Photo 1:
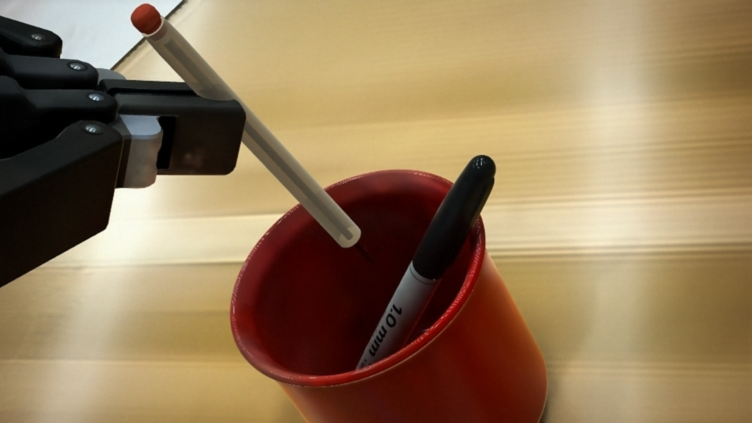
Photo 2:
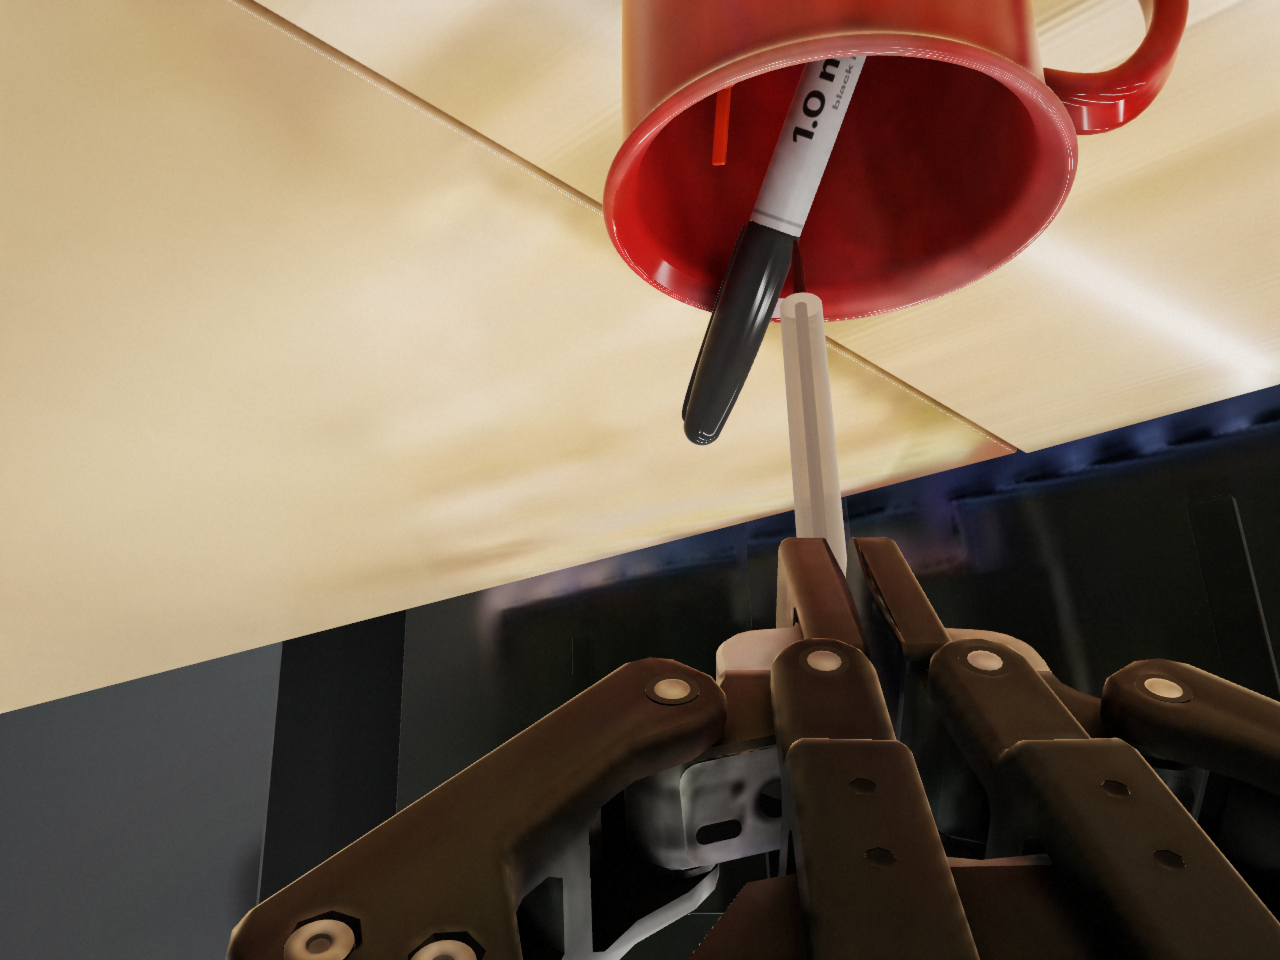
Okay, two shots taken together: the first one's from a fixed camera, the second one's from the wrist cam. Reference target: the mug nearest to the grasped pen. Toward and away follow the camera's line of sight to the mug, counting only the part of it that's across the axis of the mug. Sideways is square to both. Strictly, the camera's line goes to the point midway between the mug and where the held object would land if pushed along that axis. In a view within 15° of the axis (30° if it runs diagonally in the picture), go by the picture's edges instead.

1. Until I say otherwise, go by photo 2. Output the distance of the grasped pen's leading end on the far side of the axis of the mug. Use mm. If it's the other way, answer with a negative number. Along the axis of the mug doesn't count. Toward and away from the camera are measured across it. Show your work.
Photo 2: leading end at (795, 241), mug at (832, 214)
Photo 1: leading end at (375, 264), mug at (352, 269)
Let g be the gap along the axis, d the offset away from photo 2's camera, and s the offset to the right in photo 2
s ≈ -7.5 mm
In photo 2 it looks 4.3 mm out along the axis: 0.83 g + 0.55 d + 0.01 s = 4.3
In photo 1 it looks 6.9 mm across the axis (right is positive): 0.96 d - 0.26 s = 6.9
Solving: g = 1.9 mm, d = 5.2 mm
Answer: 5.2
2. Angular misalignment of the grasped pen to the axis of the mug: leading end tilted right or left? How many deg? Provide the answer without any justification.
Left, 1 degree
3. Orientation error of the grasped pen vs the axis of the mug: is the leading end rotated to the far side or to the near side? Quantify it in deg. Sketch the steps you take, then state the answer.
Leading end at (795, 241)
50 mm back along its center line: (813, 460)
If it were straight, that would be at (811, 478)
The difference has a component of 14.4 px to the near side
At about 1.96 px/mm, that's 14.4 / 1.96 = 7.3 mm
Its tail end leans asin(7.3 / 50) = 8° that way, so its leading end points to the far side
Answer: Far side, 8 degrees
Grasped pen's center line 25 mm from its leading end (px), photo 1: (334, 221)
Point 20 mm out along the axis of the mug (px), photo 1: (327, 228)
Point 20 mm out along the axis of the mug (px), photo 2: (839, 305)
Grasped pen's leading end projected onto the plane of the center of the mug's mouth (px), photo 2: (794, 233)
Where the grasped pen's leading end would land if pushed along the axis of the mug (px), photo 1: (377, 268)
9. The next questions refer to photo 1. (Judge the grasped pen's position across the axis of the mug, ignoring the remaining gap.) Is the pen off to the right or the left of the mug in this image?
The right
